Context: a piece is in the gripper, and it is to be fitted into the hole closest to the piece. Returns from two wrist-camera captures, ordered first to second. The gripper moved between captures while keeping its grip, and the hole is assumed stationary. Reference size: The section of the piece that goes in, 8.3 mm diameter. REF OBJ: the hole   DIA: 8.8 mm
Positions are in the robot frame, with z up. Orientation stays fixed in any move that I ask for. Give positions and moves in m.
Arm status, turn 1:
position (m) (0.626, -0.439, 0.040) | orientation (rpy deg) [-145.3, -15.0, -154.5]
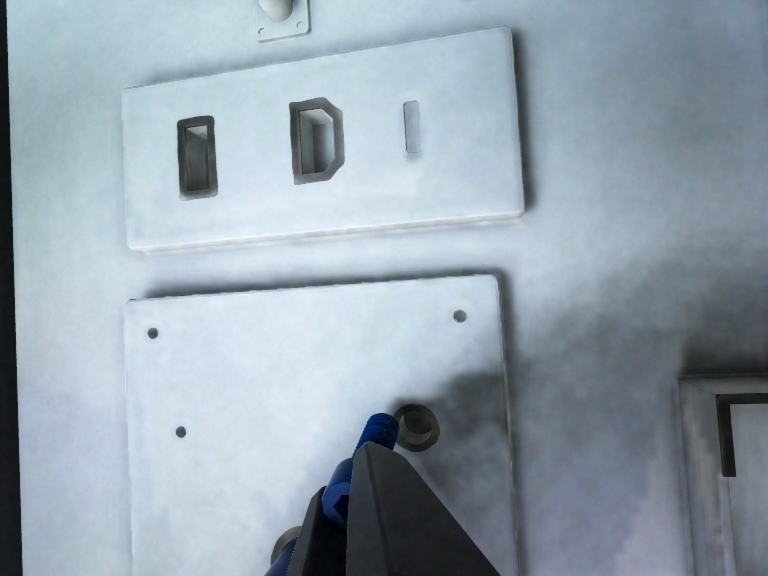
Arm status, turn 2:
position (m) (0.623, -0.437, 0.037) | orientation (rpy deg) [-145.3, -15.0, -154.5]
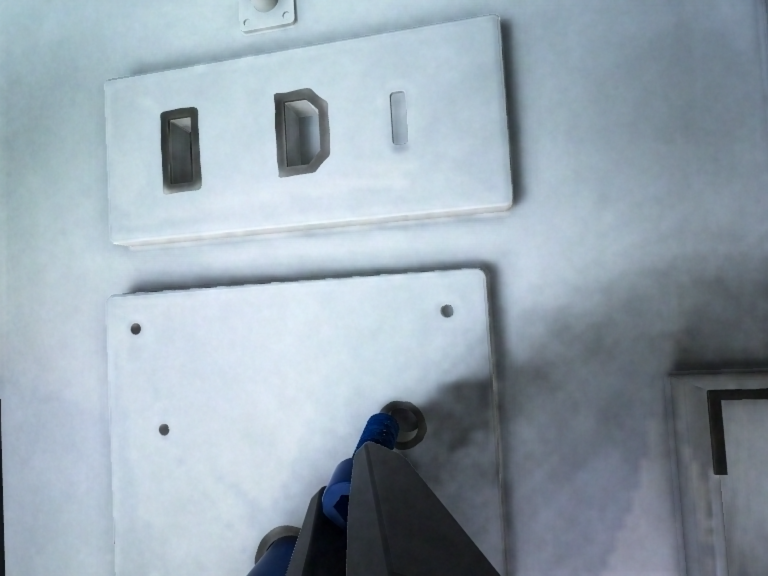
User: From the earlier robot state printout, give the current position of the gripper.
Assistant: (0.623, -0.437, 0.037)
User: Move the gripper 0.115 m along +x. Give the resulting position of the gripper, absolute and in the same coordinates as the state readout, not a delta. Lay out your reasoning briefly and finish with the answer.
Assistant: Now at (0.623, -0.437, 0.037)
Move by (0.115, 0.000, 0.000)
x: 0.623 + 0.115 = 0.738
y: -0.437 + 0.000 = -0.437
z: 0.037 + 0.000 = 0.037
Final answer: (0.738, -0.437, 0.037)
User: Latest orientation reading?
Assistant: [-145.3, -15.0, -154.5]
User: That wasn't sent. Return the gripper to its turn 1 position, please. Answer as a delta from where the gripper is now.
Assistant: (0.003, -0.002, 0.003)
